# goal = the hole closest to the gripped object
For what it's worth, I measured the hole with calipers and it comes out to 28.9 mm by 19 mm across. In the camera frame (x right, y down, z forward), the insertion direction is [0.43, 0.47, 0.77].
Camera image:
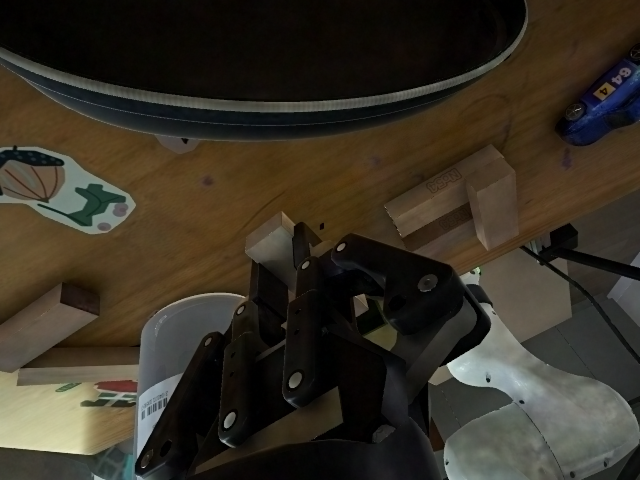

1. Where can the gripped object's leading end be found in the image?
(350, 311)
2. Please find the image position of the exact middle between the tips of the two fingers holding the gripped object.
(289, 251)
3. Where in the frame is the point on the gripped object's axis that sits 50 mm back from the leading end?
(296, 261)
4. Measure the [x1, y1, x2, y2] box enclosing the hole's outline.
[332, 297, 384, 345]
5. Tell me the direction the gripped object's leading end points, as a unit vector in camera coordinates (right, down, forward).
[0.61, 0.62, 0.50]
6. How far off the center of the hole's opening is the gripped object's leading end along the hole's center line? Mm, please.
11 mm
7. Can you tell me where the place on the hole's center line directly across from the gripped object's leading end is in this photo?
(351, 315)
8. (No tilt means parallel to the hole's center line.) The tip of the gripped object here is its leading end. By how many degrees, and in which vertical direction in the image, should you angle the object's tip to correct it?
16° up
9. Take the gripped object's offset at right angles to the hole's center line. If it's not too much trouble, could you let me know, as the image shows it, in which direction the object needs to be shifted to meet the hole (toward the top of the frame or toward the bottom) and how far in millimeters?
Toward the bottom of the frame, 2 mm
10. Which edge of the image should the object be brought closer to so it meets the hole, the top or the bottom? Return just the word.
bottom
